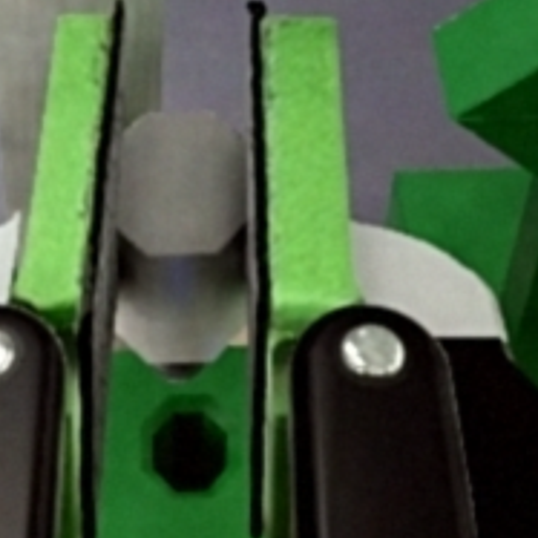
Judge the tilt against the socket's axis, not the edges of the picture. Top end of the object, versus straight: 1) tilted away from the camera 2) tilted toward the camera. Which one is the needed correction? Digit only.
1

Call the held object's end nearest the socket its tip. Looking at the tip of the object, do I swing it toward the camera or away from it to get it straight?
Toward

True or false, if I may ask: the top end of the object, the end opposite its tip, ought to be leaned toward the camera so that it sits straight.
False

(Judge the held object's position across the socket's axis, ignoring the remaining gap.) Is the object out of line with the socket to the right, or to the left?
left

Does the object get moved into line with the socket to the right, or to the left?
right

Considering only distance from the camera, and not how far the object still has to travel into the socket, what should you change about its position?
Move it closer to the camera

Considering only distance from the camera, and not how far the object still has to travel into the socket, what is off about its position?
It is too far from the camera

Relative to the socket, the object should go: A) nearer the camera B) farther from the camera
A
